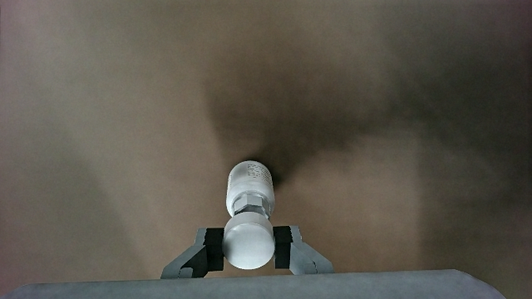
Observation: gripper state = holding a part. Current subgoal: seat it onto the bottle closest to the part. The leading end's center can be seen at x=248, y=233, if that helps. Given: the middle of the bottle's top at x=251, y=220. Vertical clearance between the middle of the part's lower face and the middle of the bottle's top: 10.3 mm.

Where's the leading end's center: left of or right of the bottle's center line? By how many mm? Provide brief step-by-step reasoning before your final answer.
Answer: Leading end at x=248, y=233, bottle at x=251, y=220
Gap along the axis ≈ 10.3 mm
Pushed straight on, it lands at x=248, y=222
Its miss has a component of 2.8 px left
Scale that way ≈ 1.6 px/mm
Offset = 2.8 / 1.6 = 1.7 mm
So: left, 1.7 mm
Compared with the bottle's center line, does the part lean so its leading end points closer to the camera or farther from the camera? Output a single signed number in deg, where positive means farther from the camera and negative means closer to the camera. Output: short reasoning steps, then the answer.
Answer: If it were straight, the part would be seen about 39° from end-on
It's seen about 32° from end-on
Its back end leans 39 - 32 = 7° closer to the camera, so its leading end points farther from the camera
So: 7
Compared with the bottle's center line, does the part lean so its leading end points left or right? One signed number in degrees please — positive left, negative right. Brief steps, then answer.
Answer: Leading end at x=248, y=233
10 mm back along its center line: x=248, y=243
If it were straight, that would be at x=248, y=245
The difference has a component of 0.1 px left
At about 1.77 px/mm, that's 0.1 / 1.77 = 0.1 mm
Its back end leans asin(0.1 / 10) = 1° that way, so its leading end points right
So: -1
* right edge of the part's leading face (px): x=273, y=232
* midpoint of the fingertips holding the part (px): x=248, y=234
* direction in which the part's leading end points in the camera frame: [-0.05, -0.29, 0.96]
